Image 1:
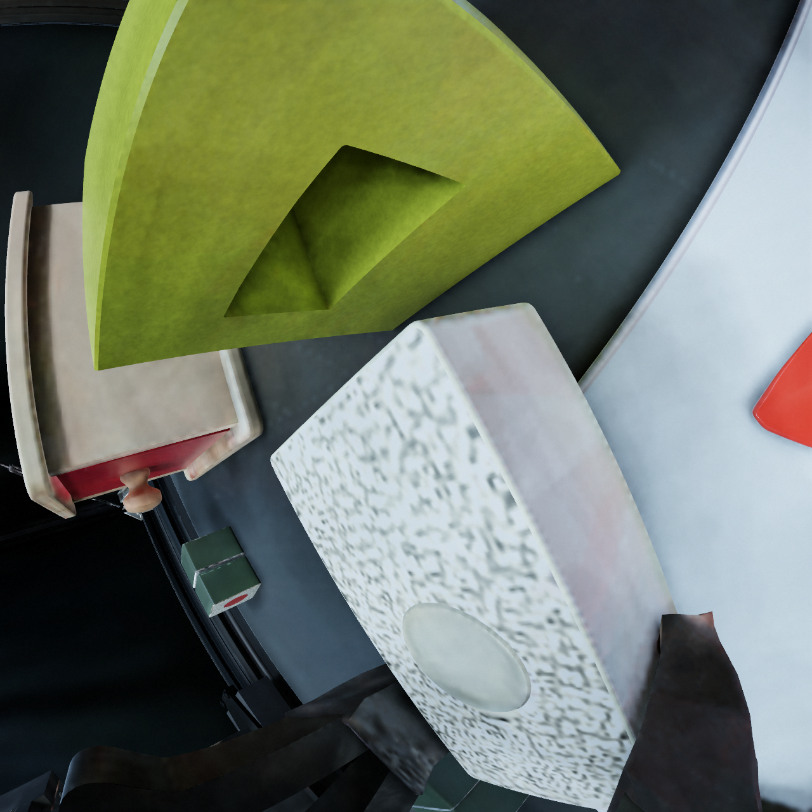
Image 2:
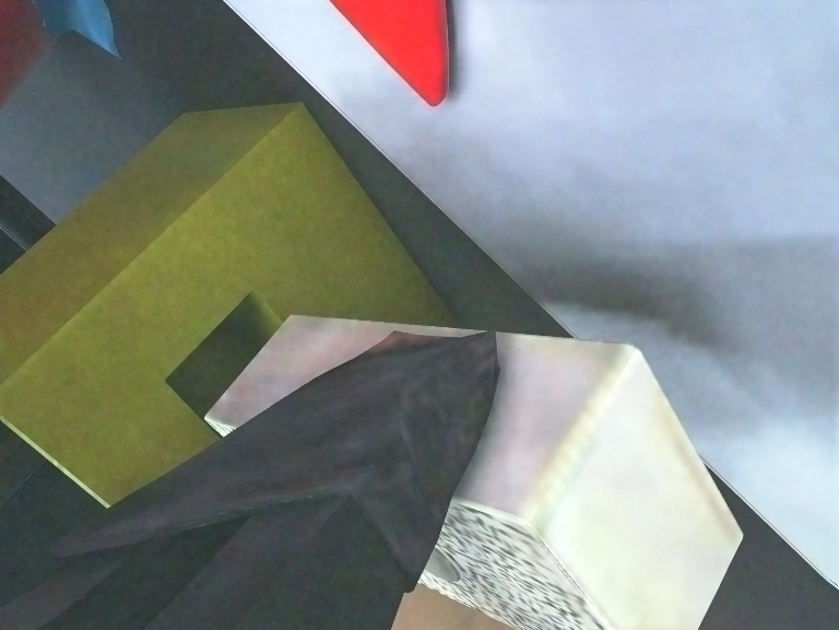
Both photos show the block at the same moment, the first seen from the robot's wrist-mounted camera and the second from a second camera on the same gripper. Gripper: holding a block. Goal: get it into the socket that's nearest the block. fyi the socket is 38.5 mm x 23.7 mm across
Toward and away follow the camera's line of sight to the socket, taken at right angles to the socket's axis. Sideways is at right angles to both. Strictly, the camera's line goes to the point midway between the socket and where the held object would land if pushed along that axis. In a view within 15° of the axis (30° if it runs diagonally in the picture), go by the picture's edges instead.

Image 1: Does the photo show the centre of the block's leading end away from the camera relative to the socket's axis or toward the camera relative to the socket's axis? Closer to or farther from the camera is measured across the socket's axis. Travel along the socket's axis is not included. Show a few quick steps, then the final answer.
Image 1: leading end at (385, 383), socket at (332, 250)
Image 2: leading end at (316, 433), socket at (272, 401)
Let g be the gap along the axis, d the offset away from image 1's camera, and s the offset to the right in image 1
s ≈ -0.1 mm
In image 1 it looks 18.3 mm out along the axis: 0.87 g + 0.5 d = 18.3
In image 2 it looks 9.3 mm out along the axis: 0.52 g + 0.77 d - 0.38 s = 9.3
Solving: g = 23.1 mm, d = -3.6 mm
Answer: toward
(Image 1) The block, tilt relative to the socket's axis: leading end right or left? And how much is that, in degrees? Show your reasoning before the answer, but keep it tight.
Leading end at (385, 383)
50 mm back along its center line: (553, 682)
If it were straight, that would be at (516, 699)
The difference has a component of 40.8 px right
At about 6.81 px/mm, that's 40.8 / 6.81 = 6.0 mm
Its tail end leans asin(6.0 / 50) = 7° that way, so its leading end points left
Answer: left, 7 deg
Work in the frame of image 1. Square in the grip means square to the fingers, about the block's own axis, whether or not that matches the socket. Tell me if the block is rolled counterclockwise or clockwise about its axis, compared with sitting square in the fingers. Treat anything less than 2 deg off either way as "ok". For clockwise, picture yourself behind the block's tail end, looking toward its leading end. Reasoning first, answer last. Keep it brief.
Across its leading end, its midline runs from (318, 407) to (436, 366)
Square in the fingers, that would run from (318, 407) to (435, 366)
So it's rolled about 0°
Answer: ok
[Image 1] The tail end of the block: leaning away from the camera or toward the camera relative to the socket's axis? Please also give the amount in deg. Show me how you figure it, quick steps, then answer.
If it were straight, the block would be seen about 80° from end-on
It's seen about 80° from end-on
Its tail end leans 80 - 80 = 0°
Answer: 0 deg
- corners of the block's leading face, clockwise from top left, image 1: (266, 458), (418, 314), (529, 297), (371, 415)
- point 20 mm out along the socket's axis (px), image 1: (379, 367)
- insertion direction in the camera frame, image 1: [-0.38, -0.92, 0.10]
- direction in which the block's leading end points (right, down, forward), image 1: [-0.48, -0.87, 0.11]
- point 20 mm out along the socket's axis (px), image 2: (325, 427)
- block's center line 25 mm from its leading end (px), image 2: (403, 457)
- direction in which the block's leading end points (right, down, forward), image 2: [-0.60, -0.03, 0.80]
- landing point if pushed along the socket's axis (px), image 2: (255, 402)
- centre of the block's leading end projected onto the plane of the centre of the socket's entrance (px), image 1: (327, 239)
